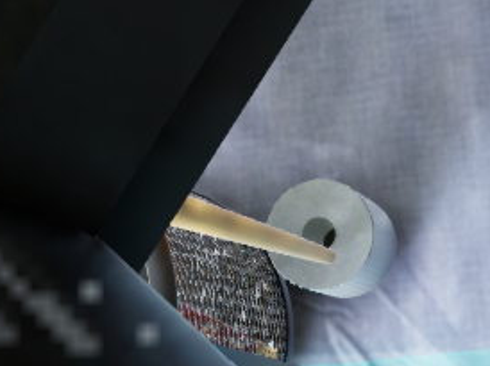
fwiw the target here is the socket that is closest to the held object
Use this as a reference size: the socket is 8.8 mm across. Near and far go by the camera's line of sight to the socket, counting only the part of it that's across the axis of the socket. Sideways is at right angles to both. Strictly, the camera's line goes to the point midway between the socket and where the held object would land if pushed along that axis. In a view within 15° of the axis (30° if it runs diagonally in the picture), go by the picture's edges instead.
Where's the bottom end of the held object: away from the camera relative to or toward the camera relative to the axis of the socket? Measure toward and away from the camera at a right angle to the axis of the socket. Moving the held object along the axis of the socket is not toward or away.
Toward
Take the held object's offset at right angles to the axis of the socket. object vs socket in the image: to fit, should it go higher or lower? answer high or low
high
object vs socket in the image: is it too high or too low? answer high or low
low
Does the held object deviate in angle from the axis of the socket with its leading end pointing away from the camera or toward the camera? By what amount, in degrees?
11° toward
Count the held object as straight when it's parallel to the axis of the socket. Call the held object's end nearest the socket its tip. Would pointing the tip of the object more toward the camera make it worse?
Yes
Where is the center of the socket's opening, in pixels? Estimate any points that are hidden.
[318, 234]
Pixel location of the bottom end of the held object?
[330, 257]
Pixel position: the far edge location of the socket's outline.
[303, 227]
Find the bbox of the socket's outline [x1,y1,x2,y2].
[302, 217, 335, 251]
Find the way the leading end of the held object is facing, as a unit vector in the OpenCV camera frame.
[0.43, 0.13, 0.89]
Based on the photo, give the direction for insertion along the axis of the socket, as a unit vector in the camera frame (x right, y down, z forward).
[0.25, 0.10, 0.96]
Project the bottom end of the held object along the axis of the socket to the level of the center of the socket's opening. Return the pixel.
[334, 258]
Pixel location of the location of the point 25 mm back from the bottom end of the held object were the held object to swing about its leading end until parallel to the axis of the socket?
[303, 246]
